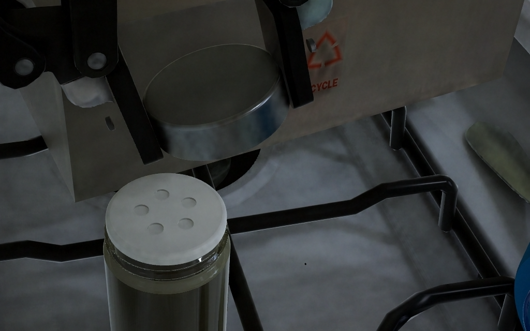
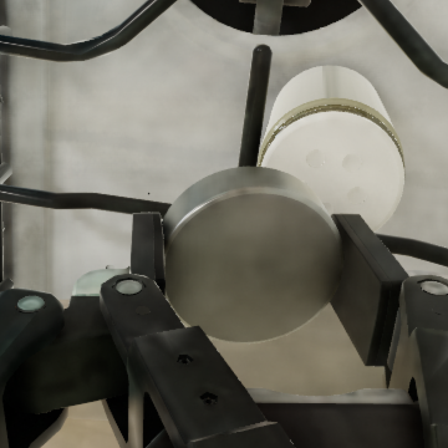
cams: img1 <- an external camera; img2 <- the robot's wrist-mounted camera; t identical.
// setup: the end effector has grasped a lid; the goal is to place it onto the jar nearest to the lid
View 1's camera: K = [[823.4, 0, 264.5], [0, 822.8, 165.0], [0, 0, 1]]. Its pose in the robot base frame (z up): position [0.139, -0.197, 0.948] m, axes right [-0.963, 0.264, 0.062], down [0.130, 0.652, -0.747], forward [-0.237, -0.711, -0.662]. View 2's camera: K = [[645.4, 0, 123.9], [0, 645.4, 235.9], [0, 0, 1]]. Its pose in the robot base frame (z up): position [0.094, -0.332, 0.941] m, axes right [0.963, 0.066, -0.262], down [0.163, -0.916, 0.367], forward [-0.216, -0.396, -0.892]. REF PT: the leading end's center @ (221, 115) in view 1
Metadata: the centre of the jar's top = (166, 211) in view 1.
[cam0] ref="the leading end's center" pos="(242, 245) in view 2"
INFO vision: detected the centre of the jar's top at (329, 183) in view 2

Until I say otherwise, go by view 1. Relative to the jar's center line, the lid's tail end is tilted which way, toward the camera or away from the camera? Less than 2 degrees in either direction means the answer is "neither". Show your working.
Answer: If it were straight, the lid would be seen about 52° from end-on
It's seen about 56° from end-on
Its tail end leans 56 - 52 = 4° away from the camera, so its leading end points toward the camera
Answer: away

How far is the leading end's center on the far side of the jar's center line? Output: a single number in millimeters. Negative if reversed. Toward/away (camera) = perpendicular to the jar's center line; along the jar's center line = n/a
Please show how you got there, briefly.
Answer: View 1: leading end at (221, 115), jar at (166, 211)
View 2: leading end at (242, 245), jar at (329, 183)
Let g be the gap along the axis, d the offset away from view 1's camera, and s the offset to the right in view 1
s ≈ 17.5 mm
In view 1 it looks 29.9 mm out along the axis: 0.71 g + 0.7 d - 0.03 s = 29.9
In view 2 it looks 13.8 mm out along the axis: 0.29 g + 0.86 d - 0.42 s = 13.8
Solving: g = 27.9 mm, d = 15.2 mm
Answer: 15.2

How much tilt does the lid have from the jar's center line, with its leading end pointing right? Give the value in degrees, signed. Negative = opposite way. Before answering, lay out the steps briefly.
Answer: Leading end at (221, 115)
10 mm back along its center line: (213, 90)
If it were straight, that would be at (222, 90)
The difference has a component of 8.9 px left
At about 3.22 px/mm, that's 8.9 / 3.22 = 2.8 mm
Its tail end leans asin(2.8 / 10) = 16° that way, so its leading end points right
Answer: 16
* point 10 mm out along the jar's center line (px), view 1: (166, 189)
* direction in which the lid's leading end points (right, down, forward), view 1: [0.22, 0.75, 0.62]
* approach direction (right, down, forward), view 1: [-0.06, 0.75, 0.66]
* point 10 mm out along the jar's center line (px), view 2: (330, 194)
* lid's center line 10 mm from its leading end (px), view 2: (249, 265)
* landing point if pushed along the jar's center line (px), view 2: (252, 209)
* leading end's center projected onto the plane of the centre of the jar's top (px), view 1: (219, 180)
